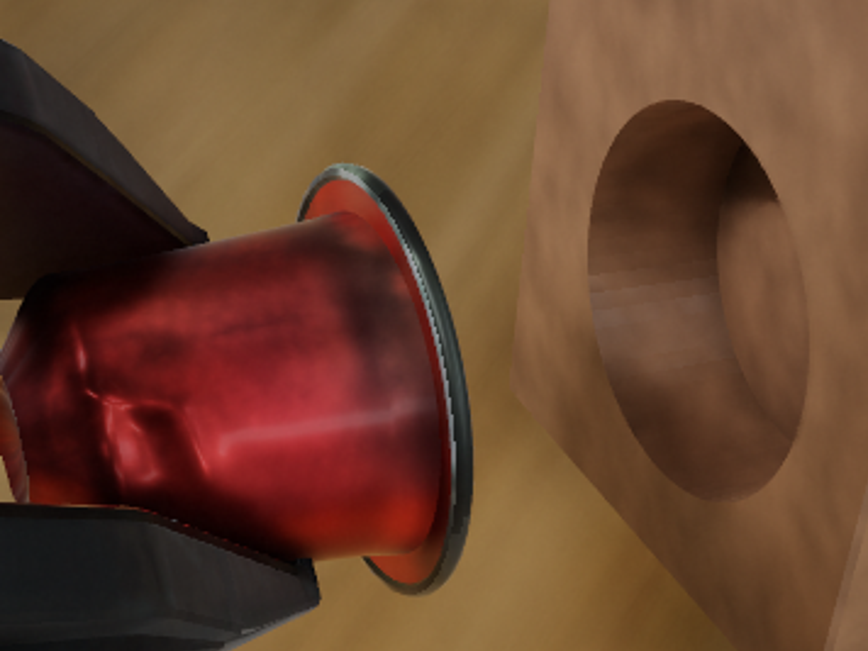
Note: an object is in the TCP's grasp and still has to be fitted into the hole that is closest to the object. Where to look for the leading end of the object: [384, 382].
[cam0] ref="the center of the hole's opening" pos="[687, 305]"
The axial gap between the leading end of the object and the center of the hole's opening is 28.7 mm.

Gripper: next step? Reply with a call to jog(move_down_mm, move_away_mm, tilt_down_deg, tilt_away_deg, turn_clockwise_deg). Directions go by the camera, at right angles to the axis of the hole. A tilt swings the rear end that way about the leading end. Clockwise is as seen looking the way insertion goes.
jog(-2.5, -3.3, 0, -1, 0)
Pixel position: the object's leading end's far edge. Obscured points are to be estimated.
[316, 391]
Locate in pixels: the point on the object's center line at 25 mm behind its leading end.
[49, 437]
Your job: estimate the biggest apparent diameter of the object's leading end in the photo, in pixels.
437 px
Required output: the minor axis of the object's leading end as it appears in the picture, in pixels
155 px
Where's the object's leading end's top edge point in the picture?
[343, 165]
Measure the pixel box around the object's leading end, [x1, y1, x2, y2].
[306, 163, 479, 594]
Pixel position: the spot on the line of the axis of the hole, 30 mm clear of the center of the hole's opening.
[377, 353]
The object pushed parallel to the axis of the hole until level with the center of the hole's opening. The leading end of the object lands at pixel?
[674, 333]
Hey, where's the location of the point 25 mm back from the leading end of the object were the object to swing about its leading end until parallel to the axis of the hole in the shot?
[50, 438]
